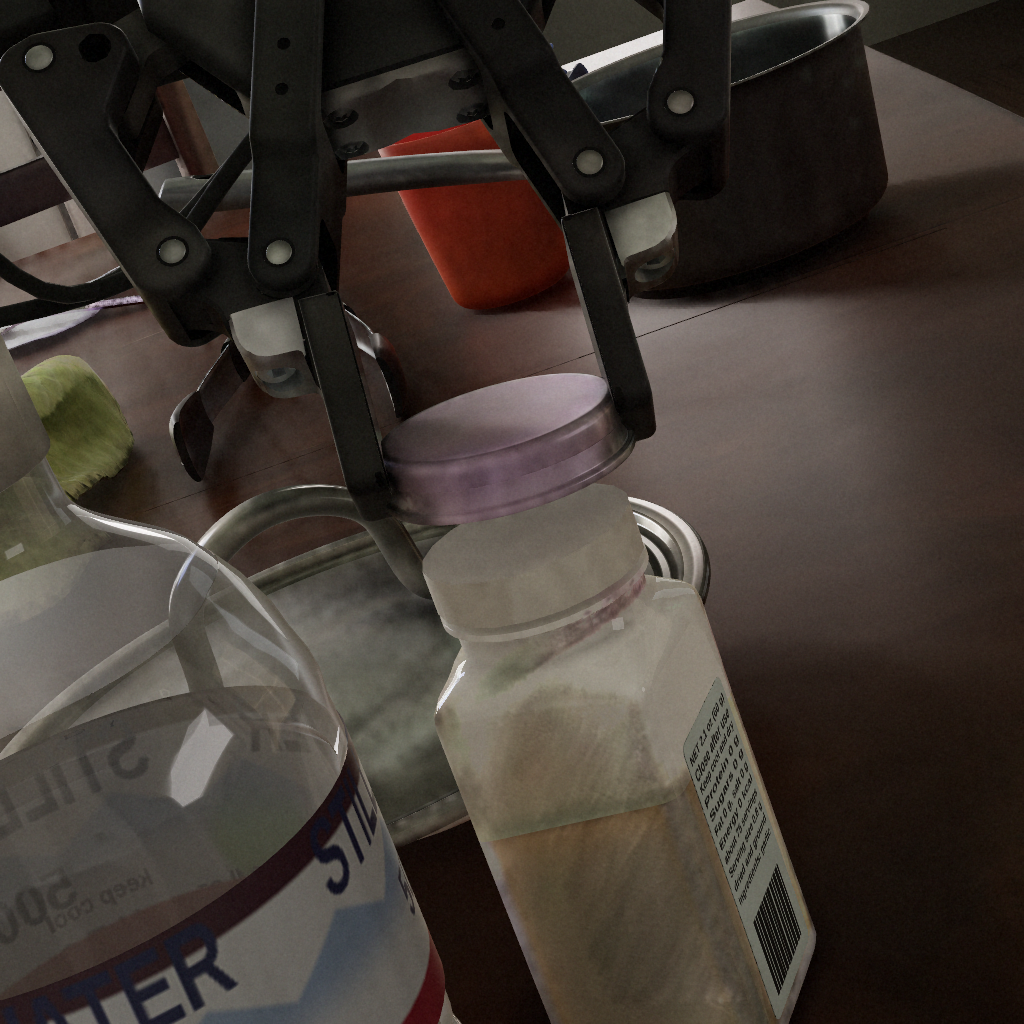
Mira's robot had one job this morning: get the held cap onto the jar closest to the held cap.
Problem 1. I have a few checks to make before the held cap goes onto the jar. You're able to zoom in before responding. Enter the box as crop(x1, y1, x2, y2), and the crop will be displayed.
crop(310, 290, 750, 730)
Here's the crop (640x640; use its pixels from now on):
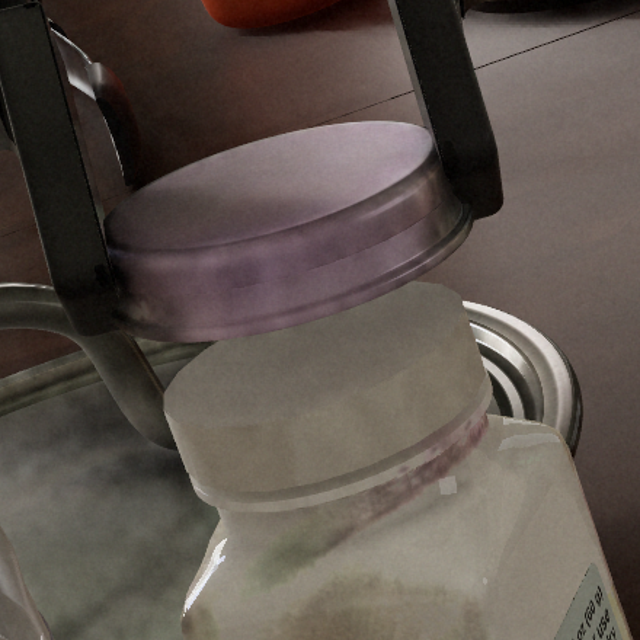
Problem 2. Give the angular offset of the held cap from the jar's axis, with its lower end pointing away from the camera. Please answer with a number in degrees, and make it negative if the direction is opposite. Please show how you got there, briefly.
Lower end at (292, 267)
10 mm back along its center line: (269, 190)
If it were straight, that would be at (265, 191)
The difference has a component of 0.0 px away from the camera
At about 2.42 px/mm, that's 0.0 / 2.42 = 0.0 mm
Its upper end leans asin(0.0 / 10) = 0° that way
Answer: 0
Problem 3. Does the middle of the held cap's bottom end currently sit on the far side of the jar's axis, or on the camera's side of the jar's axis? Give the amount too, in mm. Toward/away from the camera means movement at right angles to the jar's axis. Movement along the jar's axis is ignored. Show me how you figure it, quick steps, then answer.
Lower end at (292, 267), jar at (312, 351)
Gap along the axis ≈ 12.3 mm
Pushed straight on, it lands at (325, 359)
Its miss has a component of 11.7 px towards the camera
Scale that way ≈ 2.79 px/mm
Offset = 11.7 / 2.79 = 4.2 mm
Answer: Camera's side, 4.2 mm
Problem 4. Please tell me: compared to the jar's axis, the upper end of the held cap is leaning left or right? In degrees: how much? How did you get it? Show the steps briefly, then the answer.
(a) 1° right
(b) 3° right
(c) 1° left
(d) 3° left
Lower end at (292, 267)
10 mm back along its center line: (269, 190)
If it were straight, that would be at (265, 191)
The difference has a component of 4.6 px right
At about 8.49 px/mm, that's 4.6 / 8.49 = 0.5 mm
Its upper end leans asin(0.5 / 10) = 3° that way, so its lower end points left
Answer: b
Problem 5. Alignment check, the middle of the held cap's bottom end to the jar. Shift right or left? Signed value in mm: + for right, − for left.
-1.2
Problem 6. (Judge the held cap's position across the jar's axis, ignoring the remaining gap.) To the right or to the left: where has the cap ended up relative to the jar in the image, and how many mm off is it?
To the right, 1.2 mm
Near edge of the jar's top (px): (331, 404)
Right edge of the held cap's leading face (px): (472, 213)
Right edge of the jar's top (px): (462, 297)
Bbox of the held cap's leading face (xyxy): [113, 194, 474, 346]
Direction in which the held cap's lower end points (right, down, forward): [0.27, 0.91, 0.32]
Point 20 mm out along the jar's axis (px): (258, 203)
